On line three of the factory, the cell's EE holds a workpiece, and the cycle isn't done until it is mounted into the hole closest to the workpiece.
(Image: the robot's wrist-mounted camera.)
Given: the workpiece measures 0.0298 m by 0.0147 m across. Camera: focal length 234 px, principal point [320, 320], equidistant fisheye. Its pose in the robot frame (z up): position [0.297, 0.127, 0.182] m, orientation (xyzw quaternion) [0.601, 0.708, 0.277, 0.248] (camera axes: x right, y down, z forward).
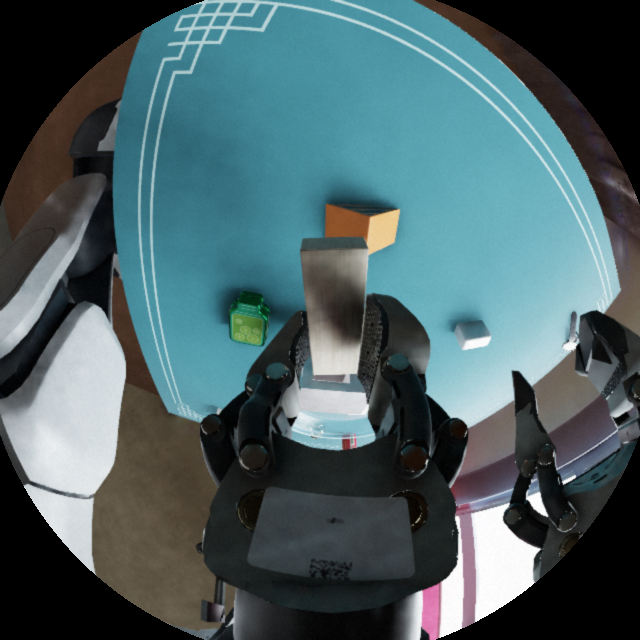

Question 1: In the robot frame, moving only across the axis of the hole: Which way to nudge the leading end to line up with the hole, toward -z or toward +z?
-z
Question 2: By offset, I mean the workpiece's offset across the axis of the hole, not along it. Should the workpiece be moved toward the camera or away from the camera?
away from the camera
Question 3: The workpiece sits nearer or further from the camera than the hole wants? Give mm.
Nearer, 11.3 mm.
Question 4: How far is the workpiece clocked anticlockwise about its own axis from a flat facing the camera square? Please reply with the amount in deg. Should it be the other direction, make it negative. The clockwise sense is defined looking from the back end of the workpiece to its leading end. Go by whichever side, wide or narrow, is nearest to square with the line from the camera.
2
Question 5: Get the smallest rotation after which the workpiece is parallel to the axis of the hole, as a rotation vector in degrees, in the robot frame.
[0, 2, -12]
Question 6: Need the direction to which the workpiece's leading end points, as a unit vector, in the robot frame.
[0.98, 0.20, 0.04]
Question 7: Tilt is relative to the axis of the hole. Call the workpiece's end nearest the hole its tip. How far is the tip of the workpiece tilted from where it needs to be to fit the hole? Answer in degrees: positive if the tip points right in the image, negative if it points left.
+12°
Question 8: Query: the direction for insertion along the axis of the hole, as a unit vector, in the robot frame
[1.00, 0.00, 0.00]
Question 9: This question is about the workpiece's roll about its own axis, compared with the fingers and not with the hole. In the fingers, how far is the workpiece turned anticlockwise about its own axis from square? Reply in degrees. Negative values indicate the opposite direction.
2
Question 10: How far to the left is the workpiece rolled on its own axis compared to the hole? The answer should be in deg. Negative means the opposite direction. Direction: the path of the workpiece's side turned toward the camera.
-1
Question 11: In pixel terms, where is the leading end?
[334, 366]
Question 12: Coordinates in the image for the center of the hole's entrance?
[331, 373]
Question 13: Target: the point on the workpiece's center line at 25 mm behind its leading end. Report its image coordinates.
[334, 342]
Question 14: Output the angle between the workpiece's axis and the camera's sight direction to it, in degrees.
37°
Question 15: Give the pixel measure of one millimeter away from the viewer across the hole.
1.0
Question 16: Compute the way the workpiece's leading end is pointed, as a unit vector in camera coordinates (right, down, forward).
[0.05, 0.75, 0.66]
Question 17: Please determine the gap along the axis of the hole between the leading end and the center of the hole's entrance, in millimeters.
25.9 mm
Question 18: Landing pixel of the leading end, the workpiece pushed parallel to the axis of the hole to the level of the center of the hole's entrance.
[328, 384]
